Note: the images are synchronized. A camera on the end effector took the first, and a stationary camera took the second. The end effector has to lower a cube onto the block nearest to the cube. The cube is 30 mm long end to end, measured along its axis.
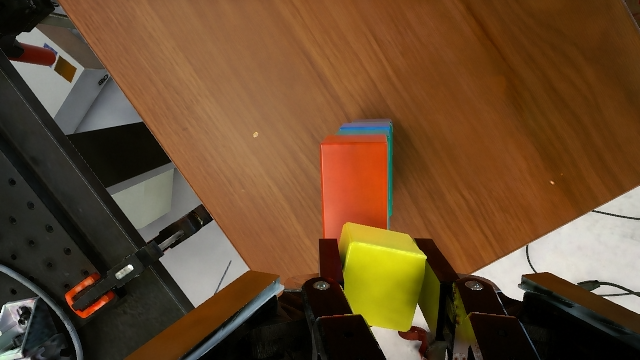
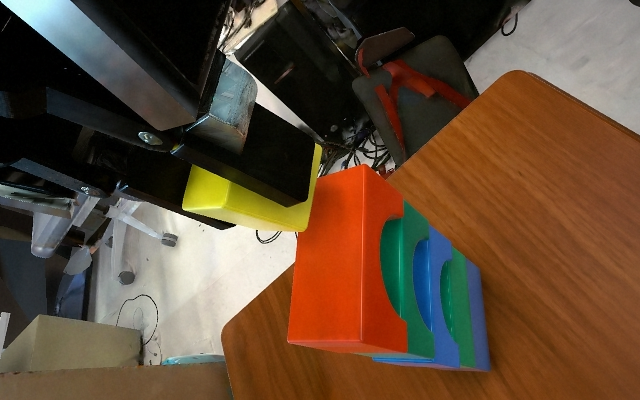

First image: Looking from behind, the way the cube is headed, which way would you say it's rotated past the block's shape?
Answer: Clockwise.

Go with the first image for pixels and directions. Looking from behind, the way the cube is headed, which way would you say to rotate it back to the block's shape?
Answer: Counterclockwise.

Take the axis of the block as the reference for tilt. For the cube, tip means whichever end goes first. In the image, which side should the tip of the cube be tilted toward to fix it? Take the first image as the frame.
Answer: Right

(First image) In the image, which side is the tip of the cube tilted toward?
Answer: Left

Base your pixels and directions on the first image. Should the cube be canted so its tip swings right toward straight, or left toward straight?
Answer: Right

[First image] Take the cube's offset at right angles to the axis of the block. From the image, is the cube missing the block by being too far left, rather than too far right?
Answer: No

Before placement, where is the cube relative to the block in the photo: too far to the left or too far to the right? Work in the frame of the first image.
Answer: It's too far to the right.

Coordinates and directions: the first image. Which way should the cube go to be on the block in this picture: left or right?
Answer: left

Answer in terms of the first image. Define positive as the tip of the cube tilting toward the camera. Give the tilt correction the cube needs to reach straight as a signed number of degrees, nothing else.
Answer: 6

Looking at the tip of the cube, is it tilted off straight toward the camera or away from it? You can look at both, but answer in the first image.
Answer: Away

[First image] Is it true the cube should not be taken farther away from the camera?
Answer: Yes

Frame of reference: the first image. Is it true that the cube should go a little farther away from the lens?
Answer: No

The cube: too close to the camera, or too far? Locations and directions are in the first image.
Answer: Too far
